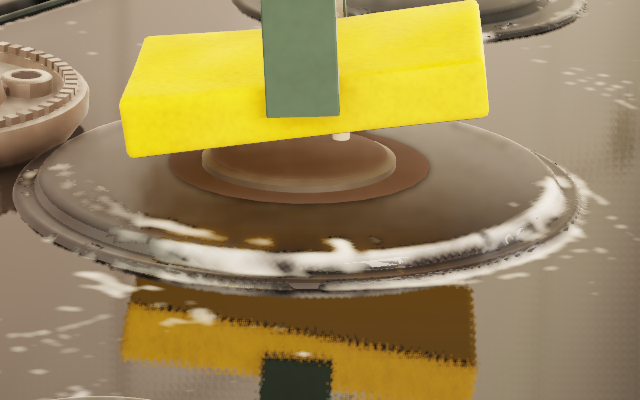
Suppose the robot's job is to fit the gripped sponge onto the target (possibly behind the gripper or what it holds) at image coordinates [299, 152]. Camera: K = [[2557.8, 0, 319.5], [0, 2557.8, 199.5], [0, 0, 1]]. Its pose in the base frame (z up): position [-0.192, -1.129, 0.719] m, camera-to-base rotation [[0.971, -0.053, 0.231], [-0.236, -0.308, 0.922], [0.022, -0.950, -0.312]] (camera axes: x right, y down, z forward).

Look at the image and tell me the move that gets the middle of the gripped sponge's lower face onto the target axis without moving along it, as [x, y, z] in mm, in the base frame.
[-1.6, 11.5, 0.0]
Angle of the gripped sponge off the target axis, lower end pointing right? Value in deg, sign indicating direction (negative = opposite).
9
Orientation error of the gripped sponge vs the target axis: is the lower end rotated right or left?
Right
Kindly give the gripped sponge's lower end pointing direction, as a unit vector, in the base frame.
[0.15, -0.03, -0.99]
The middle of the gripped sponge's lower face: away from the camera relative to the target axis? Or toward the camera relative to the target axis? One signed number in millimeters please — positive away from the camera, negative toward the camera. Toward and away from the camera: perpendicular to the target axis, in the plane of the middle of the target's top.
-10.8
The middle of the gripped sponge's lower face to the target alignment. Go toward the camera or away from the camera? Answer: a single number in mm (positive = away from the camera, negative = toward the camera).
10.8
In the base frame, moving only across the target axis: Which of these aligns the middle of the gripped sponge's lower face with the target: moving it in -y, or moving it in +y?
+y
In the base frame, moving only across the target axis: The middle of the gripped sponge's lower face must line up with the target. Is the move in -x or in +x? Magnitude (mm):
1.6 mm -x
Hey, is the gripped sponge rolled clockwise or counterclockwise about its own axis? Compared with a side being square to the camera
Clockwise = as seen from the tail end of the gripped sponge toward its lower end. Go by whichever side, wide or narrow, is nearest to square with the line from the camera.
Clockwise
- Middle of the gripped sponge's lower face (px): (312, 104)
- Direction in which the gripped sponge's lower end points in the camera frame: [0.13, 0.94, 0.31]
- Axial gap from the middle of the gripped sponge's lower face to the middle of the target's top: 20.3 mm
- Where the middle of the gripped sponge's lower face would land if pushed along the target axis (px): (311, 162)
